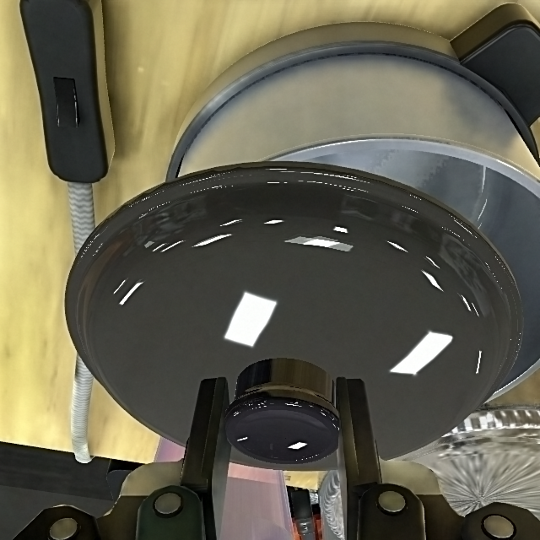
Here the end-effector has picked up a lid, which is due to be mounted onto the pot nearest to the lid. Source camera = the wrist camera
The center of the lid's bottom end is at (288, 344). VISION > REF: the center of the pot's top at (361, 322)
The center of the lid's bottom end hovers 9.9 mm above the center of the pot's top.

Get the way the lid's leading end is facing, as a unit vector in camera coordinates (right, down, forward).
[0.07, -0.71, 0.70]
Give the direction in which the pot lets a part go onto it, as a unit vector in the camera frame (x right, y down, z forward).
[0.01, -0.70, 0.71]
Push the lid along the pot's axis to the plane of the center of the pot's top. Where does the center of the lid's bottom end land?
(288, 316)
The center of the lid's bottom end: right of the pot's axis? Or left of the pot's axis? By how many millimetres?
left, 20.8 mm
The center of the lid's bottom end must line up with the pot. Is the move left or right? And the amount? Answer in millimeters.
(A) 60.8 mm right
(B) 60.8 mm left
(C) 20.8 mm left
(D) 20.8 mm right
D
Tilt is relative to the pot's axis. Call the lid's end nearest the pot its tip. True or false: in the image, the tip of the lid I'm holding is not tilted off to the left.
True
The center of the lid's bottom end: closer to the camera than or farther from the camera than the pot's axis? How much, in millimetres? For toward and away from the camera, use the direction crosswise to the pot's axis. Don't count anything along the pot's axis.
closer, 4.4 mm
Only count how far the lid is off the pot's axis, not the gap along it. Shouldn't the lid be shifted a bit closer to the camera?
No
